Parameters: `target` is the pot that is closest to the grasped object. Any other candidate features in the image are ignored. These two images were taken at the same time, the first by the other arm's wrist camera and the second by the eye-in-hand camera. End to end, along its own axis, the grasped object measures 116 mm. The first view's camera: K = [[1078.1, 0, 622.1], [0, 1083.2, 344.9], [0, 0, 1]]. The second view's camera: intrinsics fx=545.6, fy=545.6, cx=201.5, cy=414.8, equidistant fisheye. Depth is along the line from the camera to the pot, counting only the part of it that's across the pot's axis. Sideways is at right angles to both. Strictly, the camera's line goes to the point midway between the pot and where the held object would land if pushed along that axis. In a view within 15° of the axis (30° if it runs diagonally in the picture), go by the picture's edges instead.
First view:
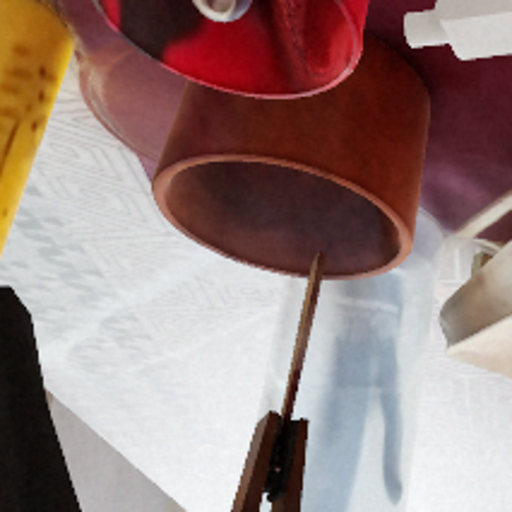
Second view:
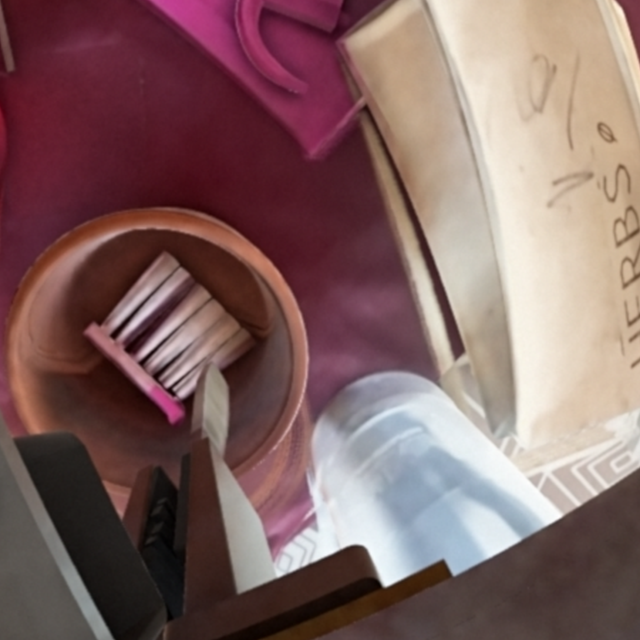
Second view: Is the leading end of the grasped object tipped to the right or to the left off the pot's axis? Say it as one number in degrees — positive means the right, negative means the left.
+3
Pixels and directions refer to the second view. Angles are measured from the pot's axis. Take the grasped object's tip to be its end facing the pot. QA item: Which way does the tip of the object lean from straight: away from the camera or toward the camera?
The tip leans 2° away from the camera.
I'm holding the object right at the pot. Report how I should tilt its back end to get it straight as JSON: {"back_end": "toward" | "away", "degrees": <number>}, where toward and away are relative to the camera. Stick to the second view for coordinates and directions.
{"back_end": "away", "degrees": 2}
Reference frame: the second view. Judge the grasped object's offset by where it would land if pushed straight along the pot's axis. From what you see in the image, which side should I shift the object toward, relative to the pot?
The left
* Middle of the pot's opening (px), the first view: (285, 223)
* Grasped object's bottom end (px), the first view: (319, 257)
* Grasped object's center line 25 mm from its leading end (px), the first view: (310, 299)
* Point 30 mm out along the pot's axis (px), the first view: (273, 277)
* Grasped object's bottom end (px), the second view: (216, 375)
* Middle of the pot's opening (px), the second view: (150, 368)
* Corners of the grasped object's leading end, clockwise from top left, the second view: (204, 364), (212, 360), (228, 387), (220, 391)
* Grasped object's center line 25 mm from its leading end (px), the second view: (214, 397)
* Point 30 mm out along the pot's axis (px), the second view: (141, 397)
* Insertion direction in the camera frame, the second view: [0.02, -0.41, 0.91]
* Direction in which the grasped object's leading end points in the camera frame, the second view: [0.06, -0.37, 0.93]
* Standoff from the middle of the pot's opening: 6 mm
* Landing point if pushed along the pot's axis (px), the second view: (216, 371)
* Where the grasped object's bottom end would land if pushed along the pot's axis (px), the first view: (321, 247)
